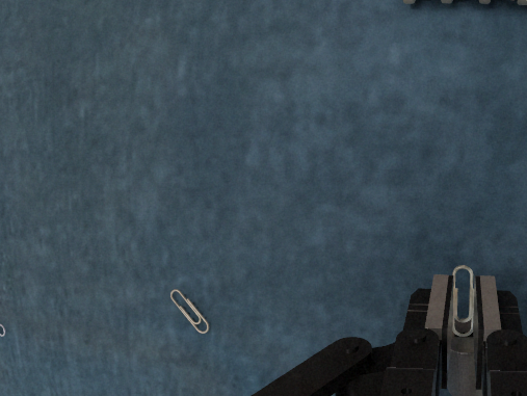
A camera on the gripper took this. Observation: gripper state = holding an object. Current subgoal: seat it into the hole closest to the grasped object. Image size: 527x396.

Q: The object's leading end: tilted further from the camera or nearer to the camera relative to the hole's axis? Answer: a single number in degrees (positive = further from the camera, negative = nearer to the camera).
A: -11
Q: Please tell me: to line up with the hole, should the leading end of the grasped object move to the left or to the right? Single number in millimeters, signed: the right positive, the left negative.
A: 1.7
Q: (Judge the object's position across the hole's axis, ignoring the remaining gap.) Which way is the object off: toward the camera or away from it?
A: Toward the camera, 1.4 mm.
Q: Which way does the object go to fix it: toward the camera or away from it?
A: Away from the camera, 1.4 mm.
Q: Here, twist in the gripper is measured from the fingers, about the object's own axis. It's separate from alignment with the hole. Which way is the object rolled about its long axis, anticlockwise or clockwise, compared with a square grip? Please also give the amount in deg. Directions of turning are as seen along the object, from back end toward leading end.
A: 1 degree clockwise
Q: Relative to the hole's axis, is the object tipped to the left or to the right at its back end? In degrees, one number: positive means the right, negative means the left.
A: 5
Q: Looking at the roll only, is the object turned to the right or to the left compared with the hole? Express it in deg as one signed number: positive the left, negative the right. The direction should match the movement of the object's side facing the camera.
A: -2
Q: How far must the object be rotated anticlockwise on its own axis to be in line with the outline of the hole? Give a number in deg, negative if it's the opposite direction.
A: -2
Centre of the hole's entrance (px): [467, 334]
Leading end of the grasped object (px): [462, 336]
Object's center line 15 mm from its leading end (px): [463, 300]
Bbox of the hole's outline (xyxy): [453, 332, 480, 337]
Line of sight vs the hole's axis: 46 degrees
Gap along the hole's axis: 0.8 mm
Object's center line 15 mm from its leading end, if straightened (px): [460, 305]
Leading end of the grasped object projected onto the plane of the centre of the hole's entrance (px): [462, 337]
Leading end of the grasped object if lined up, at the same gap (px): [466, 333]
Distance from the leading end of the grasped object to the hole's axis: 2.2 mm
